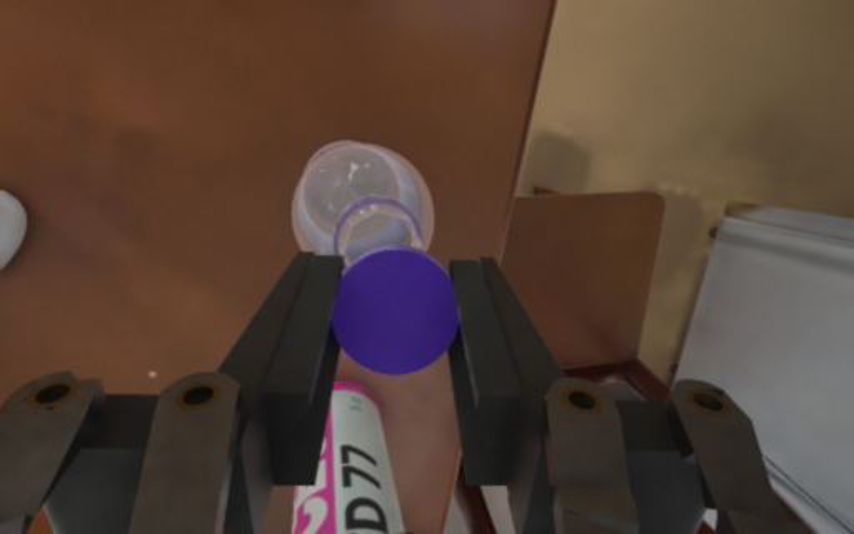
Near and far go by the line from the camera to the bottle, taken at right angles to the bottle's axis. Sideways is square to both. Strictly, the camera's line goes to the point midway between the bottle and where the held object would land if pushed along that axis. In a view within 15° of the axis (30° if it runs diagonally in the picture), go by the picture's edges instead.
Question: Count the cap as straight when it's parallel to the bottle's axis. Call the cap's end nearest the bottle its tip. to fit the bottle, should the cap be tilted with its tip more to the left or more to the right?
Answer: left
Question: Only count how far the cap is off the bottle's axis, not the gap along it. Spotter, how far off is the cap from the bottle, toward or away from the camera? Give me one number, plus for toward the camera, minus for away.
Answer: -6.9 mm
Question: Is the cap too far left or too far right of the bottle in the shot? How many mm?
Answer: Left, 3.6 mm
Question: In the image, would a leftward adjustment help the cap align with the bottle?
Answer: No
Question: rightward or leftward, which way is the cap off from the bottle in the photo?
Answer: leftward
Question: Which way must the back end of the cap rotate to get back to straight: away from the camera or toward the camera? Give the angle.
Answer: Away from the camera, 11°
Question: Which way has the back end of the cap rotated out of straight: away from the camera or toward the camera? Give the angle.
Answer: Toward the camera, 11°
